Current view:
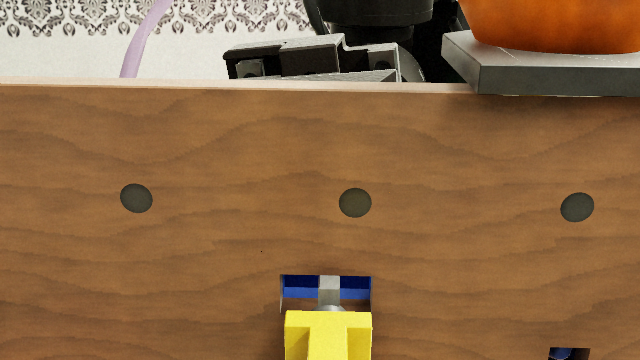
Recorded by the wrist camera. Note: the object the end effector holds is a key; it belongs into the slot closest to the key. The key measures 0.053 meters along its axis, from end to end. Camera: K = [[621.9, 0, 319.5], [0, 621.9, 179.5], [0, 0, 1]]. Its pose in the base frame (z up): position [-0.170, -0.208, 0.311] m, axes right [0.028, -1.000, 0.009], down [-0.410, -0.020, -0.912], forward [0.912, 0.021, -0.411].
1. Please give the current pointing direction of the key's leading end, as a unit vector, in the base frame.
[1.00, 0.00, 0.08]

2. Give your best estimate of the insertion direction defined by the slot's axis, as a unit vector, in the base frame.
[1.00, 0.00, -0.02]

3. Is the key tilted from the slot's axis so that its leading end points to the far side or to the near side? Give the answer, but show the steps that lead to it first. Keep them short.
Leading end at (328,307)
10 mm back along its center line: (328,344)
If it were straight, that would be at (328,339)
The difference has a component of 4.5 px to the far side
At about 4.56 px/mm, that's 4.5 / 4.56 = 1.0 mm
Its rear end leans asin(1.0 / 10) = 6° that way, so its leading end points to the near side
=> near side

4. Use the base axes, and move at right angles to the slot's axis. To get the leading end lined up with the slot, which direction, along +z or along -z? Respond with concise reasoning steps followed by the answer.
Move right ≈ -0.6 mm, along [0.00, -1.00, -0.01]
Move to the far side ≈ -2.1 mm, along [-0.02, 0.01, -1.00]
z: -0.6 × -0.01 + -2.1 × -1.0 = 2.1 mm
=> +z

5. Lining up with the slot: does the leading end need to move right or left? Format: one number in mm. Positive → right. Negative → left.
-0.6

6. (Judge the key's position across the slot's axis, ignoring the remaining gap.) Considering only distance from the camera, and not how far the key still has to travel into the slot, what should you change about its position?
Move it closer to the camera

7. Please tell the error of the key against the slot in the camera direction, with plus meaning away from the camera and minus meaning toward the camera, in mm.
+2.1 mm

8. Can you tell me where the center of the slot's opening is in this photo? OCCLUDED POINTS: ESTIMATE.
(326,295)

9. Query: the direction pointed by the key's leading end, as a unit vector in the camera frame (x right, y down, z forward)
[0.02, -0.48, 0.88]

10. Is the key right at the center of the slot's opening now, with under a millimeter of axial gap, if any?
yes

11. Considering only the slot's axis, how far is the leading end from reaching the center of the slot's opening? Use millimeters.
1.0 mm

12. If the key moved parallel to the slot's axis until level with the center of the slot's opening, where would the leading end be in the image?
(328,304)
